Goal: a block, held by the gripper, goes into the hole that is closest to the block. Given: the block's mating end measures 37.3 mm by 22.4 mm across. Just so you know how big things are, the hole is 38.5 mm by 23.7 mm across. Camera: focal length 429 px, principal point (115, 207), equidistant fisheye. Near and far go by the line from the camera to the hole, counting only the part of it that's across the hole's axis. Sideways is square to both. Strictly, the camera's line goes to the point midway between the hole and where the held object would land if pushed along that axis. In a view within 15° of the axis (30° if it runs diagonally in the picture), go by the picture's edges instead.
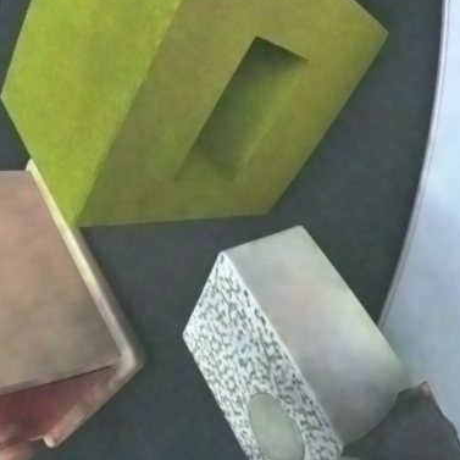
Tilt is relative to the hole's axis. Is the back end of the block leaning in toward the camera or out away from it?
toward
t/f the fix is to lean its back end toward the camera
false
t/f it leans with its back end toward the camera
true
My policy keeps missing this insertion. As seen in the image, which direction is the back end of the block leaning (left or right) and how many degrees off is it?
Left, 3 degrees
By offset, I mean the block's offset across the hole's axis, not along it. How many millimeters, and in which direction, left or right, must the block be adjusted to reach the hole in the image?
27.2 mm, right
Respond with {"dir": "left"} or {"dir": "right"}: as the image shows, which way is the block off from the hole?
{"dir": "left"}
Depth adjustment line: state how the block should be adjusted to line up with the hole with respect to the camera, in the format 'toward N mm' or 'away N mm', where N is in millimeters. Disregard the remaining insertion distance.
toward 13.6 mm
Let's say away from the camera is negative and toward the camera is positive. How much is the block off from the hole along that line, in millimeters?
-13.6 mm
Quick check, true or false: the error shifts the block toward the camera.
False
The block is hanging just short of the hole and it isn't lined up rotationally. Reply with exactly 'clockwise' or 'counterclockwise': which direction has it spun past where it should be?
counterclockwise
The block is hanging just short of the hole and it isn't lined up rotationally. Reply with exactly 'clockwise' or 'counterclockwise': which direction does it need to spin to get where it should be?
clockwise
